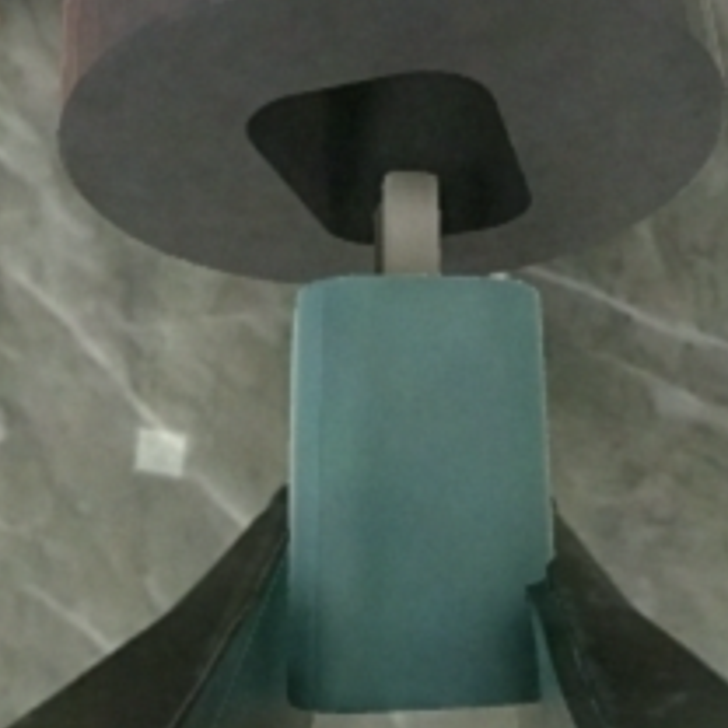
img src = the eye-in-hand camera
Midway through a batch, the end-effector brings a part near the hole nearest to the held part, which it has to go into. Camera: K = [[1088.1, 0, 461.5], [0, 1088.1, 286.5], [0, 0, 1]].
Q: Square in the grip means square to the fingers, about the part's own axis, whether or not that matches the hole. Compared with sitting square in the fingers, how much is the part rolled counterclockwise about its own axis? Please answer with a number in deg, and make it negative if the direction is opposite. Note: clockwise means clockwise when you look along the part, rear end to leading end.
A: -8
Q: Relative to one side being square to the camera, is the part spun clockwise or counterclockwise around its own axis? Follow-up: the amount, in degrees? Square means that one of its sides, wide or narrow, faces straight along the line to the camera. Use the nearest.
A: clockwise, 7°
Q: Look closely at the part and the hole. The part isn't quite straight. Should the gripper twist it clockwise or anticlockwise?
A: anticlockwise
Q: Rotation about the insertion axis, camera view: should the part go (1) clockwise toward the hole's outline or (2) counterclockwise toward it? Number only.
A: 2
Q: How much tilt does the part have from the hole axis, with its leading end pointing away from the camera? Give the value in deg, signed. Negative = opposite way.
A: -8
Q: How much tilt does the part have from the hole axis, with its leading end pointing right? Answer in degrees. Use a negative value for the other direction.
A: 3
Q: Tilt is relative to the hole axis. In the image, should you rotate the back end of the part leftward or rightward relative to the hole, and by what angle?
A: Rightward, 3°
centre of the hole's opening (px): (401, 171)
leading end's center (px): (404, 190)
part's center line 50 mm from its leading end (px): (409, 605)
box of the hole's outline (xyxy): [248, 70, 532, 245]
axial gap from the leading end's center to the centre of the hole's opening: 0.3 cm
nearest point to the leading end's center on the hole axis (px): (402, 190)
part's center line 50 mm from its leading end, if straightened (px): (434, 603)
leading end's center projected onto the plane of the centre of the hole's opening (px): (402, 170)
